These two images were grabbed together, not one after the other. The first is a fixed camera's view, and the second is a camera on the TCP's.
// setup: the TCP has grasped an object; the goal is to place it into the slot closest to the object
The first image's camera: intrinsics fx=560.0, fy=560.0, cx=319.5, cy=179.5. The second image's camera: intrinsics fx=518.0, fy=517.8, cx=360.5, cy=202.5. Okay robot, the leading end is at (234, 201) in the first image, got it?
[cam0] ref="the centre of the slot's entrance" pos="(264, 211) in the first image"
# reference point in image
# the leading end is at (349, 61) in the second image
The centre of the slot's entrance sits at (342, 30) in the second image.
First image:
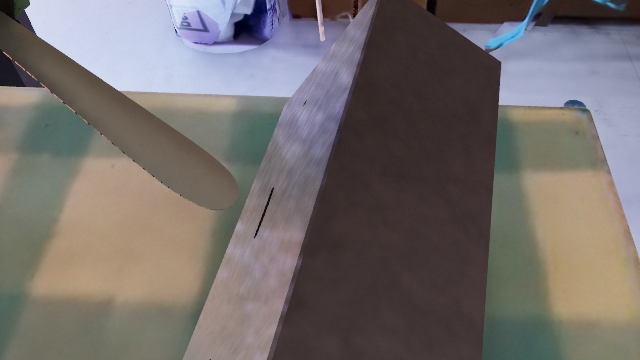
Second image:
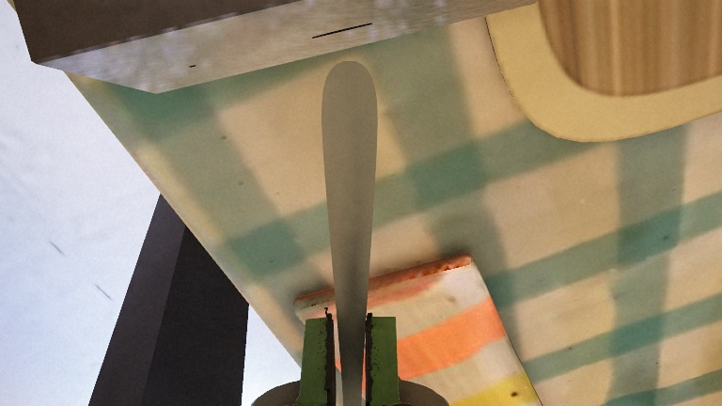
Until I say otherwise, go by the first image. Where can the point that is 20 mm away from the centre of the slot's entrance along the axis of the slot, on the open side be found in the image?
(194, 174)
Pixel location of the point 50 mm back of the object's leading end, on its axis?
(72, 87)
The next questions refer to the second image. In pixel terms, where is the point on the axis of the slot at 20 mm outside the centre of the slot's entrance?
(359, 105)
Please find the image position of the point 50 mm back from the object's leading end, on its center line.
(350, 239)
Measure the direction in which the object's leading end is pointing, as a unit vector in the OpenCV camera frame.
[-0.01, -0.98, -0.21]
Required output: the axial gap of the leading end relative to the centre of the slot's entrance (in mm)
7.7 mm
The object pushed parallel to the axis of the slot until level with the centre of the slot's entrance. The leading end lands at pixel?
(342, 32)
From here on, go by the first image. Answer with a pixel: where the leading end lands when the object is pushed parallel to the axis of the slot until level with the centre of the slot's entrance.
(260, 215)
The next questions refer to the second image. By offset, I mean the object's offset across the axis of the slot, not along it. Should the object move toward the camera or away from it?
toward
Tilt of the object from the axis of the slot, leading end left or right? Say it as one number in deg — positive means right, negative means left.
13
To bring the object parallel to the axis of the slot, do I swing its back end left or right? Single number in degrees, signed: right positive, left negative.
13
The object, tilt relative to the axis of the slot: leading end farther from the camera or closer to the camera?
closer
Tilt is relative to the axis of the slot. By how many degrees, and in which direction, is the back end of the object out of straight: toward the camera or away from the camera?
6°, away from the camera
